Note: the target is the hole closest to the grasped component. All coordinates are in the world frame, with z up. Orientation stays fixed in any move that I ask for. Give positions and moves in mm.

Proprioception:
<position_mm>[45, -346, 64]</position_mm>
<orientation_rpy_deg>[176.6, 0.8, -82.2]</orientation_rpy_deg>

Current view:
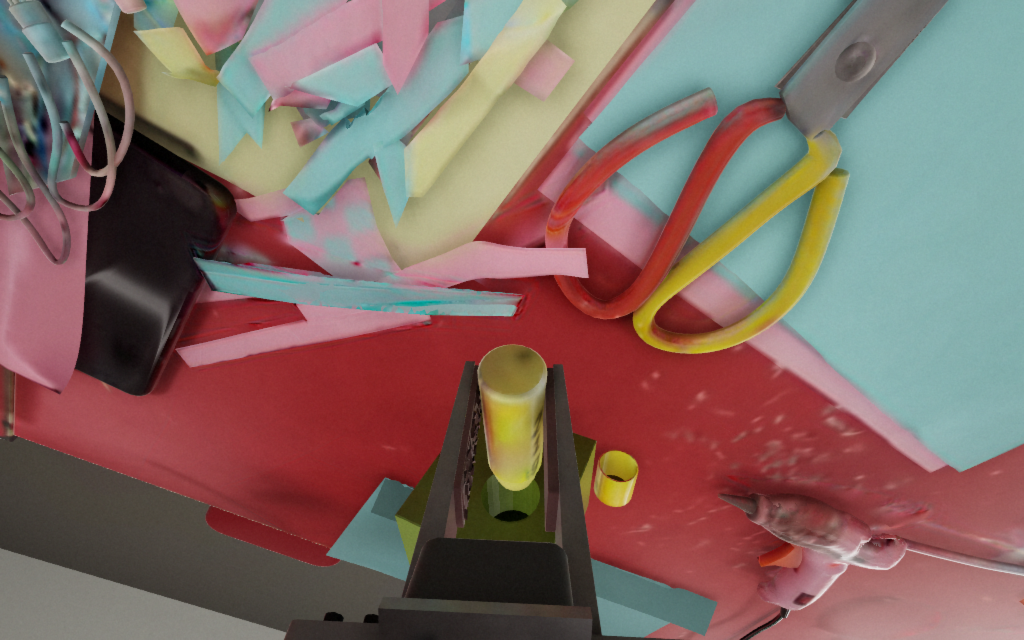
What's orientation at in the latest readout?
[176.6, 0.8, -82.2]
